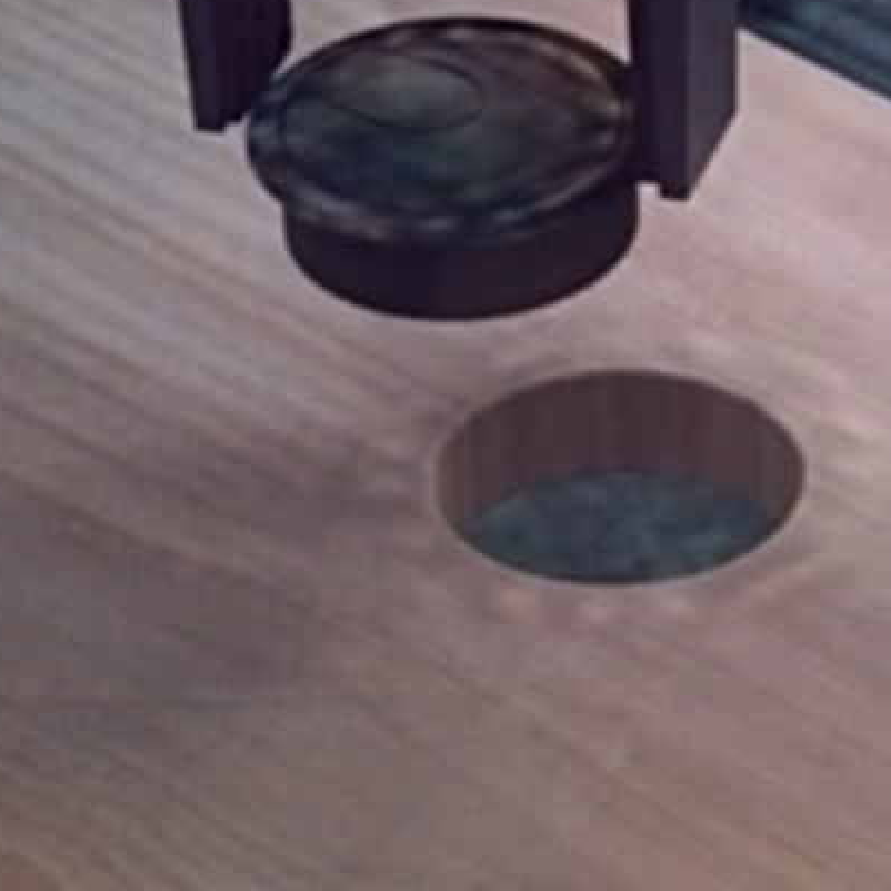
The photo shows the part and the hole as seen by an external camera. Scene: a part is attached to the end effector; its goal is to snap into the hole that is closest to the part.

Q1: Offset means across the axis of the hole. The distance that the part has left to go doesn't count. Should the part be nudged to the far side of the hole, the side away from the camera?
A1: No

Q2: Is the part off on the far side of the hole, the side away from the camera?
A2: Yes

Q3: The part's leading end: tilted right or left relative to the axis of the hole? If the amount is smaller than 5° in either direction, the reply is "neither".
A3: neither
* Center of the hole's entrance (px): (618, 474)
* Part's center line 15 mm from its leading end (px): (456, 117)
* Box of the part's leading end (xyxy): [284, 127, 639, 323]
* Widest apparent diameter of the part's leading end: 356 px
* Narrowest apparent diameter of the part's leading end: 194 px
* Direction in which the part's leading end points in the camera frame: [0.02, 0.82, 0.58]
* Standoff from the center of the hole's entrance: 31.7 mm
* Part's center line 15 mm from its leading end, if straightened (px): (457, 117)
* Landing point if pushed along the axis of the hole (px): (470, 442)
